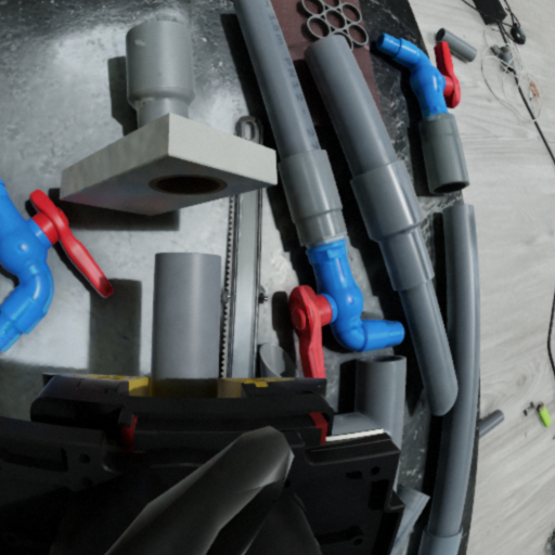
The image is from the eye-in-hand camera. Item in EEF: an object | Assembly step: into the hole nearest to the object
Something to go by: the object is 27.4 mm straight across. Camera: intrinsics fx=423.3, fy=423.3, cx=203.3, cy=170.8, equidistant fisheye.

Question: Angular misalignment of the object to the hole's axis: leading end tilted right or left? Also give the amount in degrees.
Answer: 2° right

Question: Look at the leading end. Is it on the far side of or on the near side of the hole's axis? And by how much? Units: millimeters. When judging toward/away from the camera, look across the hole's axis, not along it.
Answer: 3.3 mm to the near side

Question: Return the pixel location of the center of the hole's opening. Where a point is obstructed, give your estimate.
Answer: (187, 185)

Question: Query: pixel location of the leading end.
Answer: (188, 255)

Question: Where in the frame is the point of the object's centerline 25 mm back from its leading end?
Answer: (186, 315)

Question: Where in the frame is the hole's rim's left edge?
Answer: (155, 185)

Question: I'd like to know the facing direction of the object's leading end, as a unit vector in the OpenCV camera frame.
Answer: [0.03, -0.96, 0.28]

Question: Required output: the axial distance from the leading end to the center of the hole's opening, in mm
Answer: 30.5

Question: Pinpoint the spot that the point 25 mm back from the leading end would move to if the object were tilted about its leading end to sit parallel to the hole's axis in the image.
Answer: (188, 315)

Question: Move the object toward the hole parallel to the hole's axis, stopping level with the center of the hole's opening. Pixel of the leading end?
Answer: (188, 183)

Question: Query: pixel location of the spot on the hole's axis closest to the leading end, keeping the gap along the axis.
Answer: (187, 256)

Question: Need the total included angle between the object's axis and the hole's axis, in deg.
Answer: 2
